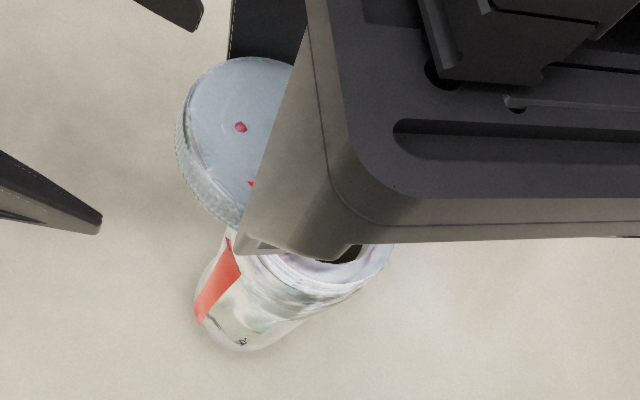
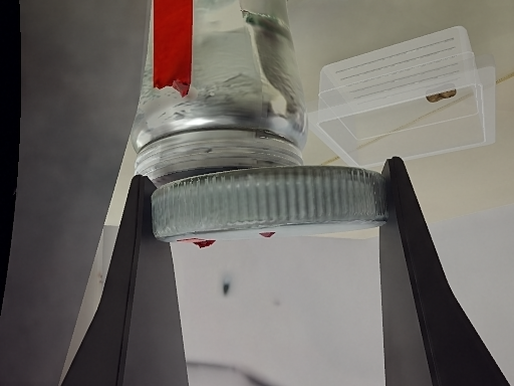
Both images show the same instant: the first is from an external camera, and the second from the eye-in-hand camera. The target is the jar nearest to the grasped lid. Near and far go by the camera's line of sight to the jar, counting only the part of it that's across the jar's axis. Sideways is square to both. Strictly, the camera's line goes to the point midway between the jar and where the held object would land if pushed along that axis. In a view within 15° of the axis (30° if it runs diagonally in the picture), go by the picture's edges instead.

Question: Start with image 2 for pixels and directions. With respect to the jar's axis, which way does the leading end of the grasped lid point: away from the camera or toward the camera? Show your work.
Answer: Leading end at [267, 188]
10 mm back along its center line: [270, 231]
If it were straight, that would be at [270, 230]
The difference has a component of 1.0 px away from the camera
At about 0.83 px/mm, that's 1.0 / 0.83 = 1.2 mm
Its back end leans asin(1.2 / 10) = 7° that way, so its leading end points toward the camera
Final answer: toward
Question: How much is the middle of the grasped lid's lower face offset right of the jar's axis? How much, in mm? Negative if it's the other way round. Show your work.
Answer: Leading end at [267, 188], jar at [221, 192]
Gap along the axis ≈ 4.9 mm
Pushed straight on, it lands at [266, 168]
Its miss has a component of 46.0 px right
Scale that way ≈ 3.93 px/mm
Offset = 46.0 / 3.93 = 11.7 mm
Final answer: 11.7
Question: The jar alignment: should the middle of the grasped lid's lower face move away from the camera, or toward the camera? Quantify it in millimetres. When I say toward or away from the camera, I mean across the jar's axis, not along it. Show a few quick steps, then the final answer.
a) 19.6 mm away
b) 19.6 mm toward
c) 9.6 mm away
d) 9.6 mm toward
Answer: Image 2: leading end at [267, 188], jar at [221, 192]
Image 1: leading end at [269, 155], jar at [330, 210]
Let g be the gap along the axis, d the offset away from image 2's camera, and s the offset to the right in image 2
s ≈ 11.7 mm
In image 2 it looks -0.6 mm out along the axis: 0.96 g + 0.26 d - 0.01 s = -0.6
In image 1 it looks -22.6 mm across the axis (right is positive): 0.77 d - 0.64 s = -22.6
Solving: g = 4.8 mm, d = -19.6 mm
Final answer: a
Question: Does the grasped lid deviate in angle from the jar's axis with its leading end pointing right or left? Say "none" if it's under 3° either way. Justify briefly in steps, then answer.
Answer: Leading end at [267, 188]
10 mm back along its center line: [270, 231]
If it were straight, that would be at [270, 230]
The difference has a component of 0.7 px right
At about 4.4 px/mm, that's 0.7 / 4.4 = 0.2 mm
Its back end leans asin(0.2 / 10) = 1° that way, so its leading end points left
Final answer: none
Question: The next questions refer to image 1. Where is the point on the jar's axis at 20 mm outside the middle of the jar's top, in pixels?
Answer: [359, 178]
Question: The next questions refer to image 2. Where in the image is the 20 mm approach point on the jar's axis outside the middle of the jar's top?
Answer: [223, 265]
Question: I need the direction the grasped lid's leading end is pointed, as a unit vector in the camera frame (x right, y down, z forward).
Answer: [-0.07, -0.99, 0.14]
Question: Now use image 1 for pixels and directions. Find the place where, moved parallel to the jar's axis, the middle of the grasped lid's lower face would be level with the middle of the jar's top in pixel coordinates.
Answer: [265, 163]
